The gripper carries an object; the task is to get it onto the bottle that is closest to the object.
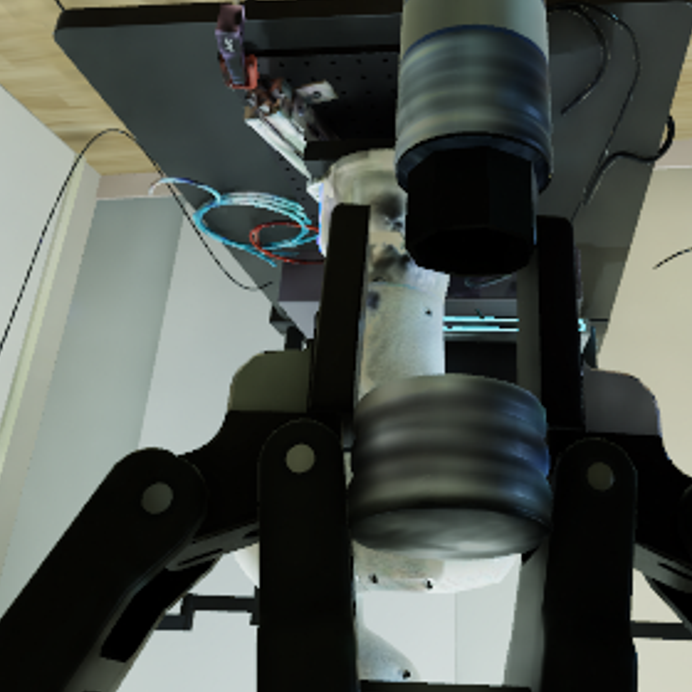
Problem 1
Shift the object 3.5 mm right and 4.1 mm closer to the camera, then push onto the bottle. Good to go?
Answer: No. That move goes the wrong way. Swing the object's back end 9° farther from the camera, pivoting on its leading end. Move the object 3.5 mm right and 4.1 mm farther from the camera. Then push it straight on.
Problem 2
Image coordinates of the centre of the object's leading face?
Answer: [449, 412]
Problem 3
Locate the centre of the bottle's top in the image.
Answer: [472, 252]
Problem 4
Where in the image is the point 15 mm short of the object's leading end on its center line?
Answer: [449, 513]
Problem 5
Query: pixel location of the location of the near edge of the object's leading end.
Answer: [448, 372]
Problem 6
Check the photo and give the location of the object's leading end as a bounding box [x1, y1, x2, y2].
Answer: [354, 372, 545, 446]
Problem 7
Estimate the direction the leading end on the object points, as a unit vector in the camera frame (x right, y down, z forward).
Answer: [0.02, -0.80, 0.61]
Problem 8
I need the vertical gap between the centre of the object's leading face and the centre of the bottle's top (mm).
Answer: 28.7 mm
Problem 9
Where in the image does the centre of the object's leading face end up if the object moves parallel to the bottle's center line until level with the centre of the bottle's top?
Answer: [452, 243]
